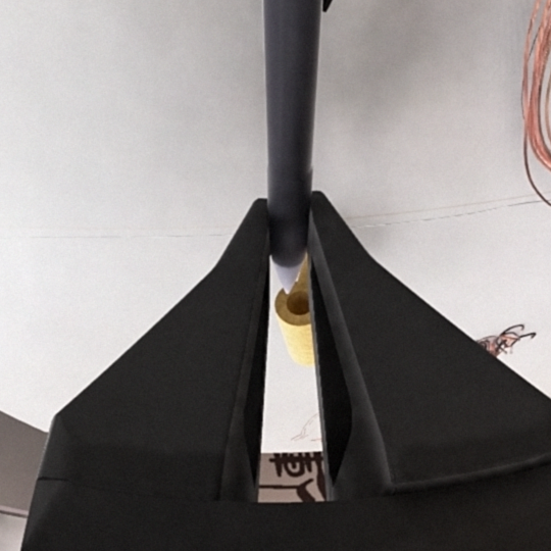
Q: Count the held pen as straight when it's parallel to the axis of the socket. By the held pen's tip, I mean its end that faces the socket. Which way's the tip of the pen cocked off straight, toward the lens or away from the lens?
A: Away
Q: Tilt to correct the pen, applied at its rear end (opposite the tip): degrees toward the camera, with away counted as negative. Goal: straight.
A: -2.9°
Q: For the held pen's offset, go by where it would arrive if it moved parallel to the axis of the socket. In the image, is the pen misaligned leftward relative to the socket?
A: Yes
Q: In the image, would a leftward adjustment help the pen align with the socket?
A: No
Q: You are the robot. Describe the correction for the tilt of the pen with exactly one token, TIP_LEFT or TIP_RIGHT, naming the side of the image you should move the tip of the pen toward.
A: TIP_RIGHT
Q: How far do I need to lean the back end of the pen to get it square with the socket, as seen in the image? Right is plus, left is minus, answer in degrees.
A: -6.3°
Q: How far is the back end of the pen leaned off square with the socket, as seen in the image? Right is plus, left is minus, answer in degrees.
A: 6.3°
